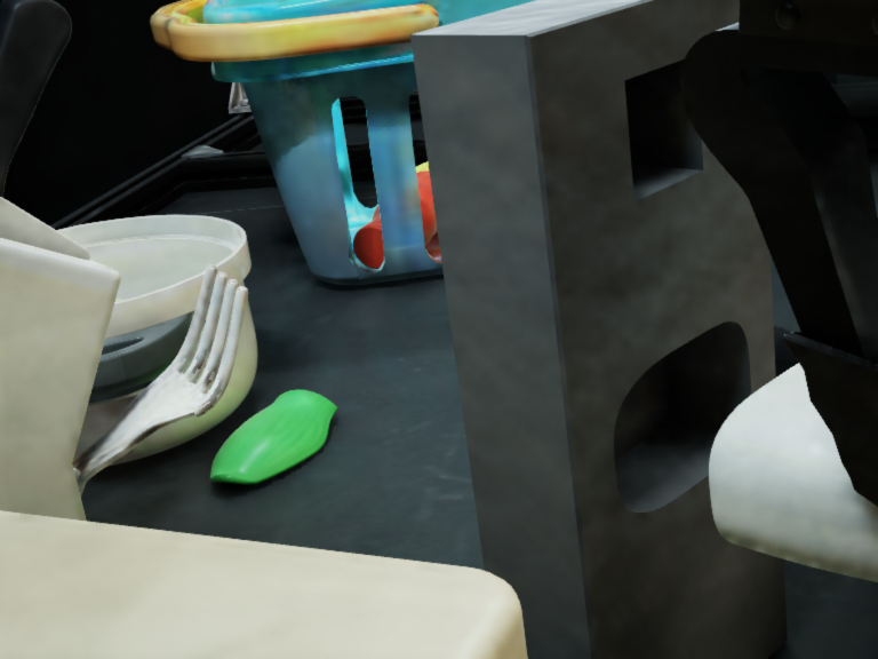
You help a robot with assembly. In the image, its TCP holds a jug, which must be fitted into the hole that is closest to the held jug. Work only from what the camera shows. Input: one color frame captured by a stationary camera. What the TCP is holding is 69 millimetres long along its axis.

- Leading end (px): (771, 448)
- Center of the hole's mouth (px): (686, 418)
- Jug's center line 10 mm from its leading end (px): (820, 459)
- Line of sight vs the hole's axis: 58°
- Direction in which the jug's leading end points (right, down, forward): [-0.69, -0.13, 0.71]
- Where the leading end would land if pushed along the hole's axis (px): (686, 427)

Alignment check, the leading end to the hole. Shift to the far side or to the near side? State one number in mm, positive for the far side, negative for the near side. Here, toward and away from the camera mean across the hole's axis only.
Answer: -1

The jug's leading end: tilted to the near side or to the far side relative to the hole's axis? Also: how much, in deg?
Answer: Far side, 2°

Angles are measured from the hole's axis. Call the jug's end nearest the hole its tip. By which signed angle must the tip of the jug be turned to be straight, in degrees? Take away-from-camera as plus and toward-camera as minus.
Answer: -2°

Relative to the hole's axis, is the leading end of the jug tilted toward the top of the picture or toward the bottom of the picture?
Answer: Down

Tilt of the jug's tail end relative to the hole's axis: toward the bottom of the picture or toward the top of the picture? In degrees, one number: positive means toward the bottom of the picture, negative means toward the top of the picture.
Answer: -2
